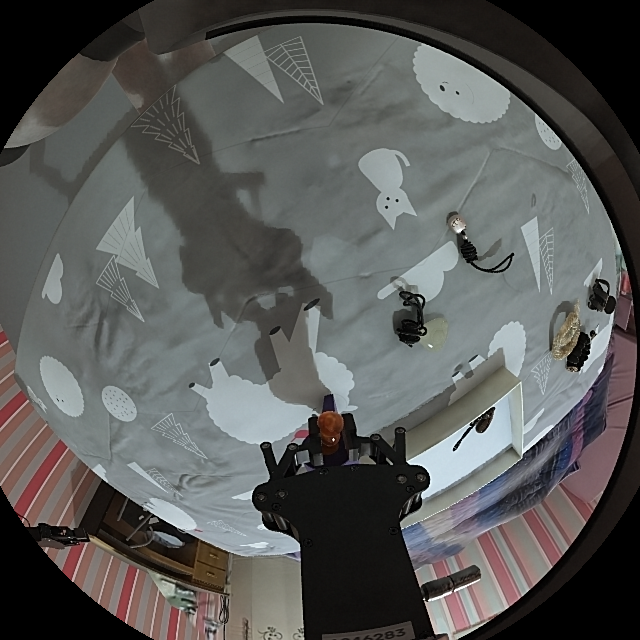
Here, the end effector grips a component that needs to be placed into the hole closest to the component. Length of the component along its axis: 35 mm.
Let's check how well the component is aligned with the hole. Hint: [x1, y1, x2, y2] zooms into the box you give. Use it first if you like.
[270, 390, 370, 490]
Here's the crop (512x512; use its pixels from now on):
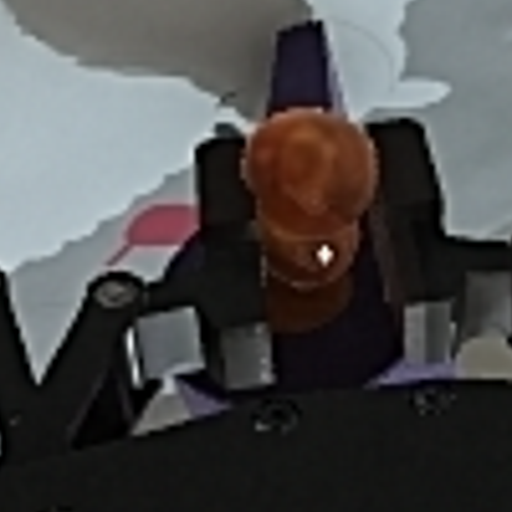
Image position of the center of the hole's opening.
[293, 290]
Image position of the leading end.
[305, 280]
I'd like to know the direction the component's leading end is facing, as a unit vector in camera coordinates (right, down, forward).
[0.01, 0.88, 0.47]
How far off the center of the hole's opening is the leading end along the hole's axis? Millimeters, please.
0 mm
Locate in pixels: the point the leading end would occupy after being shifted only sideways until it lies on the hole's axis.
[293, 289]
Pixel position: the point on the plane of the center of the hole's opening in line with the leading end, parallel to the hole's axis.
[305, 280]
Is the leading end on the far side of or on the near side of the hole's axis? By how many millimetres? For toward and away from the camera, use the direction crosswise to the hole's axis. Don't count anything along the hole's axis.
1 mm to the far side
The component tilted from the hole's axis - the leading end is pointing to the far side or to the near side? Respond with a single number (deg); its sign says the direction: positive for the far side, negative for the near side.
8
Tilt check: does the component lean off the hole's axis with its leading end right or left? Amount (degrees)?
10° left
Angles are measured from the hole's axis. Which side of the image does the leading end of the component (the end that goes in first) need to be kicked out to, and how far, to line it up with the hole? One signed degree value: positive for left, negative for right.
-10°
